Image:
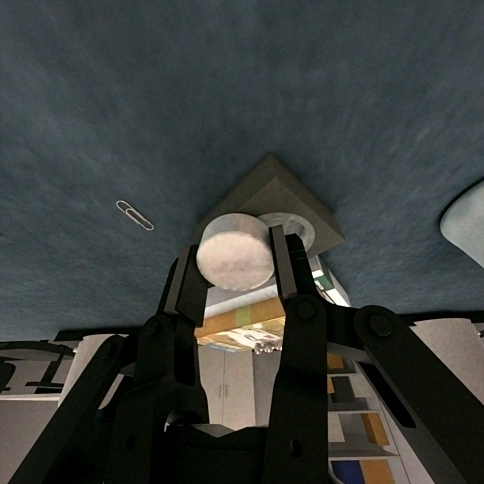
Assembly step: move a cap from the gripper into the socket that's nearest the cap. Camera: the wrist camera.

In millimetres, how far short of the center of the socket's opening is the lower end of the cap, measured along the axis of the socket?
5.8 mm

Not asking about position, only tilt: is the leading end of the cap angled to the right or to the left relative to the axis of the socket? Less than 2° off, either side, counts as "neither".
right

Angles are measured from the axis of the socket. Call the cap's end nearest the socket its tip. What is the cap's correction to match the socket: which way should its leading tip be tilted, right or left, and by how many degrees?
Left, 3 degrees

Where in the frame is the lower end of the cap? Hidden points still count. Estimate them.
(237, 244)

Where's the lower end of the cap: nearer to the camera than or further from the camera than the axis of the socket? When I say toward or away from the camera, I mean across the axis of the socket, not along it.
nearer

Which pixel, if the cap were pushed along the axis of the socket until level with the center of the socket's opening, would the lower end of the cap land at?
(237, 237)

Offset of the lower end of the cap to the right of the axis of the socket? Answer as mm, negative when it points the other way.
-20.9

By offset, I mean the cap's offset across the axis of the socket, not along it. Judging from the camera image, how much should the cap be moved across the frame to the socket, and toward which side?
20.9 mm toward the right

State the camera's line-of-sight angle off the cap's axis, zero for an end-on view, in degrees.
38°

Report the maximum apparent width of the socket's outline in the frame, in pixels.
69 px

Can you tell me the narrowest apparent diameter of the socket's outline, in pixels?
43 px

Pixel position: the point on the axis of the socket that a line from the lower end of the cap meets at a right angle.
(274, 250)

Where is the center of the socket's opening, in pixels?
(273, 243)

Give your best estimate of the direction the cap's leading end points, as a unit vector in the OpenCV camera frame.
[0.05, -0.60, 0.80]

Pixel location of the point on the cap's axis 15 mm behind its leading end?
(235, 262)

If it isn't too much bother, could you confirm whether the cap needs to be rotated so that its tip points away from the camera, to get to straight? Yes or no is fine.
No
